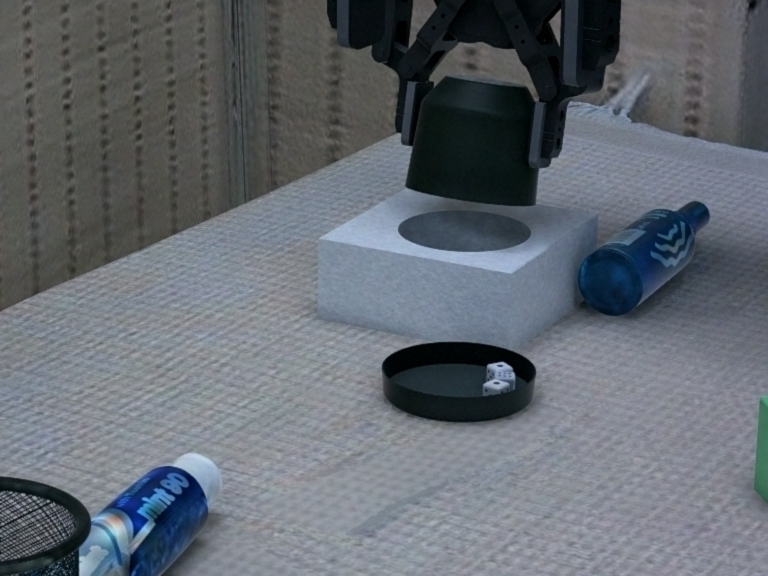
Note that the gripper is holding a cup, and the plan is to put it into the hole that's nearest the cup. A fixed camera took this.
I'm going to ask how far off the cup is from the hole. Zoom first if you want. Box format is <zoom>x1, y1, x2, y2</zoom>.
<zoom>350, 50, 640, 340</zoom>
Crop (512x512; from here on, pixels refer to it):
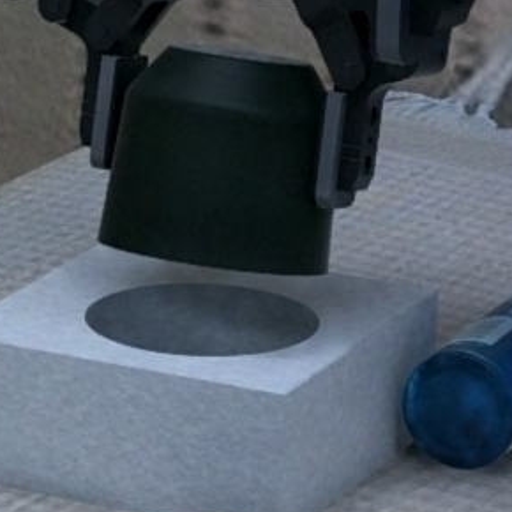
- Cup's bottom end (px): [212, 256]
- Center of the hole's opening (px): [202, 319]
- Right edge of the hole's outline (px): [319, 323]
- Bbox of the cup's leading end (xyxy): [97, 236, 328, 276]
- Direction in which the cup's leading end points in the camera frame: [-0.14, 0.98, 0.14]
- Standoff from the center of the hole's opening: 23.7 mm
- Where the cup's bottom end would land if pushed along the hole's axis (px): [210, 325]
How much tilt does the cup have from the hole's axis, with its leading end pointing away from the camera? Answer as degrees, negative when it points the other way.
-11
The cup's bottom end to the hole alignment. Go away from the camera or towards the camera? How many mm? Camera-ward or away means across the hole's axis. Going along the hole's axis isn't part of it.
5.9 mm away
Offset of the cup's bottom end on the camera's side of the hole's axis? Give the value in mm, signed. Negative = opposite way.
5.9
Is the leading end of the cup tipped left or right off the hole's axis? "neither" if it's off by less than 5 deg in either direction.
Left
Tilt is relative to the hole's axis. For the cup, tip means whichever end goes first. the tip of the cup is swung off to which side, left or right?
left
